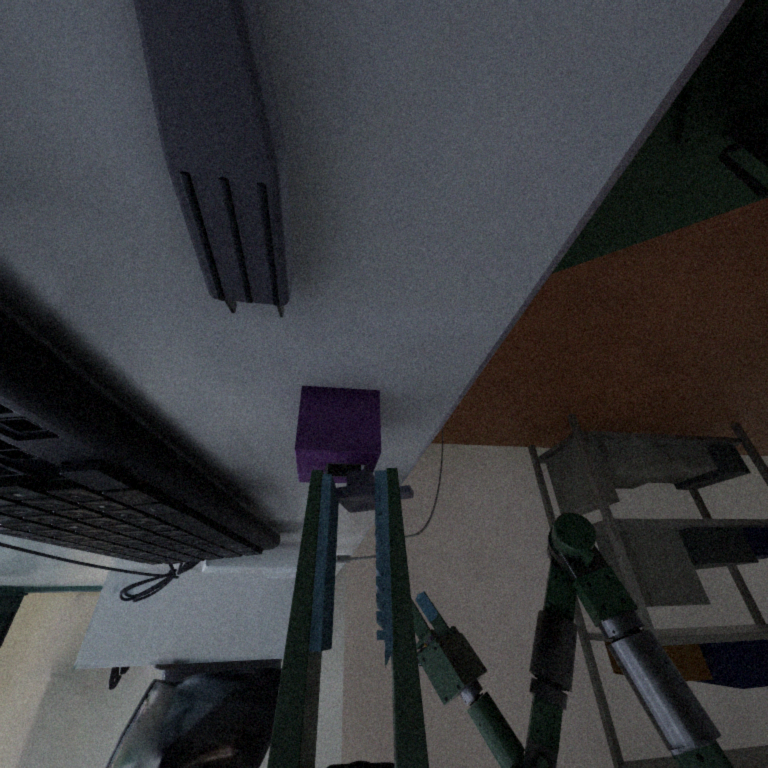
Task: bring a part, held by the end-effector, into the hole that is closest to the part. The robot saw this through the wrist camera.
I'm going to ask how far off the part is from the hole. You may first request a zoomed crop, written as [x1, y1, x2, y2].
[310, 410, 430, 530]
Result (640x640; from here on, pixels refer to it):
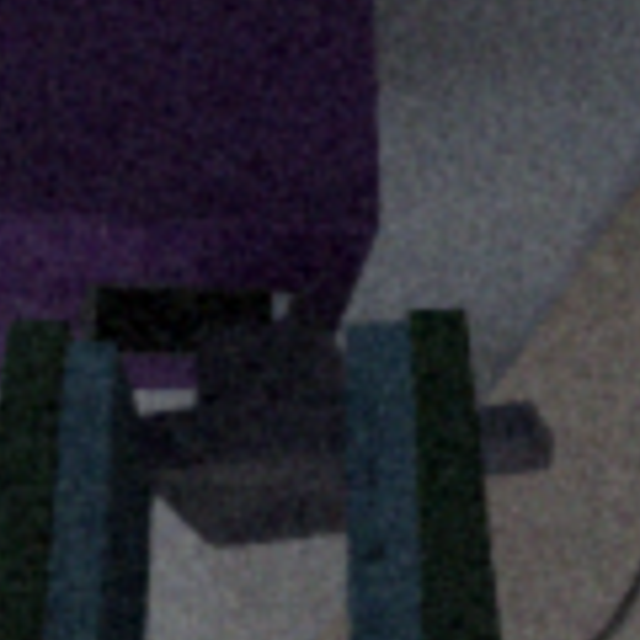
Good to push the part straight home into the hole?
Not yet. Swing the part's tail end 6 degrees away from the camera, pivoting on its leading end. Twist it 24 degrees clockwise, as seen from its tail end. Move the part 6.3 mm left. Then slide it straight in.
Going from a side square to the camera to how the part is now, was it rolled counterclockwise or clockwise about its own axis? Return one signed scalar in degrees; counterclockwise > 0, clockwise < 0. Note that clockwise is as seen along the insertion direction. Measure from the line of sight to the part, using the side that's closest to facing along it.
18
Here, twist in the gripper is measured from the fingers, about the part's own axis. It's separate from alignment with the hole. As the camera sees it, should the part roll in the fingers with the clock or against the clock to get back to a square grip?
with the clock
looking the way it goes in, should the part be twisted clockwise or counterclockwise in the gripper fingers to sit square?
clockwise
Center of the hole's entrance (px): (188, 322)
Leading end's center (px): (275, 347)
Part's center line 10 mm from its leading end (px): (273, 482)
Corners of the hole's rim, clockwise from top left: (97, 287), (292, 292), (271, 354), (92, 350)
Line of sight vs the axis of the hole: 71 degrees
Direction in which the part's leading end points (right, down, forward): [-0.03, -0.78, 0.63]
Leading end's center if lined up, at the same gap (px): (188, 347)
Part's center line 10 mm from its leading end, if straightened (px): (274, 487)
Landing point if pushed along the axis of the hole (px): (275, 322)
